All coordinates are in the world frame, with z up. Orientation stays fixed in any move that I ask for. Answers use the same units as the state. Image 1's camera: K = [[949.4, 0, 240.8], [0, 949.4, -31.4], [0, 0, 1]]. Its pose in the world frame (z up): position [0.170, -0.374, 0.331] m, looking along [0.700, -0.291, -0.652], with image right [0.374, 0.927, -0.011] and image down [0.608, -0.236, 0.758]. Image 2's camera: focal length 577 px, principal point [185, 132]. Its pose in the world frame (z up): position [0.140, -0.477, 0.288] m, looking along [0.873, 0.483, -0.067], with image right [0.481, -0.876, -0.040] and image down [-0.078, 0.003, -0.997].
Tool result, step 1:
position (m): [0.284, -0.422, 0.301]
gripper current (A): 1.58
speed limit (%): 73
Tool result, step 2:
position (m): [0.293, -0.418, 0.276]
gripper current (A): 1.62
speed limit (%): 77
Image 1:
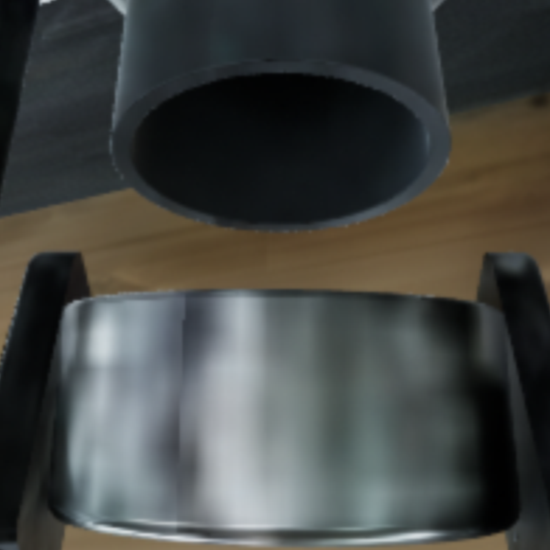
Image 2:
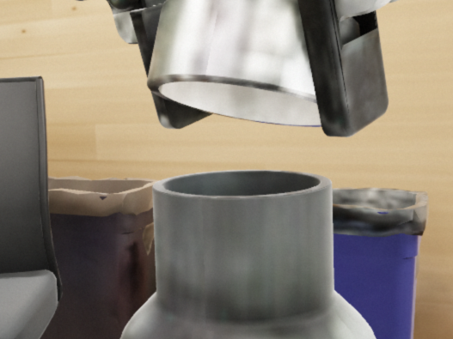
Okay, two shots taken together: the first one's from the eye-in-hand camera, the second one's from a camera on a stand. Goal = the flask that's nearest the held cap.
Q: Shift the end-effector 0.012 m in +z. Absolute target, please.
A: [0.293, -0.418, 0.288]
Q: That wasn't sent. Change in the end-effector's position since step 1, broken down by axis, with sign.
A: [0.009, 0.004, -0.025]
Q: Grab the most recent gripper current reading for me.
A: 1.62 A
